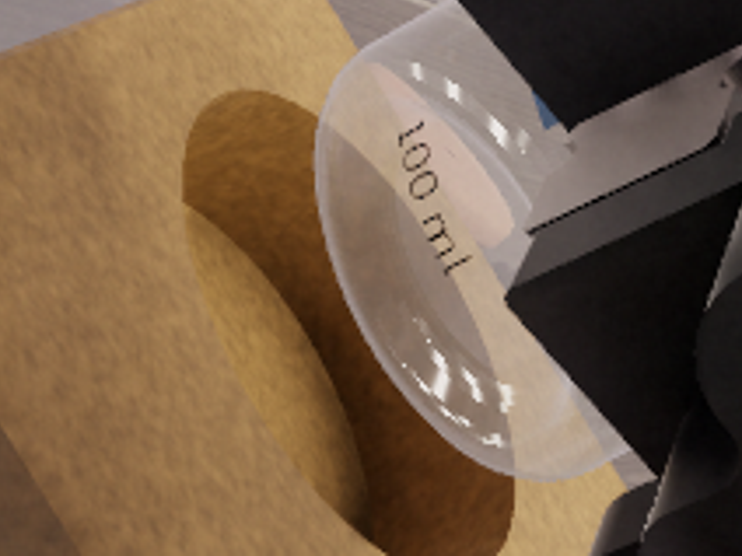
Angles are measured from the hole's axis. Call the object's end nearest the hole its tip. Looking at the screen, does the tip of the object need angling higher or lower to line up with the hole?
Lower
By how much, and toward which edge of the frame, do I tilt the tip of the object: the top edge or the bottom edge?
2° toward the bottom edge
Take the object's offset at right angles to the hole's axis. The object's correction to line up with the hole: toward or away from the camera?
Away
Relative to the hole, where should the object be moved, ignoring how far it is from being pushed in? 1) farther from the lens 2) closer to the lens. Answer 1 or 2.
1
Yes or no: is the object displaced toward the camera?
Yes
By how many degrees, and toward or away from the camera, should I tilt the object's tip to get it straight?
8 degrees, toward the camera.
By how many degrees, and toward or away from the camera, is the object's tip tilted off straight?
8 degrees, away from the camera.
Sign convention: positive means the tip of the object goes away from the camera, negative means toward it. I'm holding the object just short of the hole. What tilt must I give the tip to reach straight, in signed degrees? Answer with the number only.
-8
